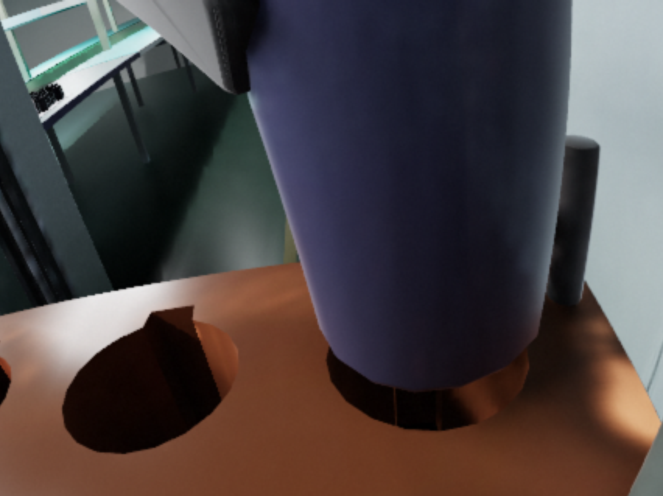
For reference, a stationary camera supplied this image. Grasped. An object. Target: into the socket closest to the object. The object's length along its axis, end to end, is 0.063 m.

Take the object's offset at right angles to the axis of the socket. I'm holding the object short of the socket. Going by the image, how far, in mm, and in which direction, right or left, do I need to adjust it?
1 mm, left

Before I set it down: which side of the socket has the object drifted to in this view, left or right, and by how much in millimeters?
Right, 1 millimeter

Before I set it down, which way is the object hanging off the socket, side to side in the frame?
Right

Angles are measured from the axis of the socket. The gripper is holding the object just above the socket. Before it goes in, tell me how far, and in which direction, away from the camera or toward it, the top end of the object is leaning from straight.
12 degrees, toward the camera

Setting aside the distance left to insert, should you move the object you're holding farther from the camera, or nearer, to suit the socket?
Farther

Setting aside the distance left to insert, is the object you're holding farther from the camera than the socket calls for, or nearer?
Nearer

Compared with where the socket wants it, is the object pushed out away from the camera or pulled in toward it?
Pulled in
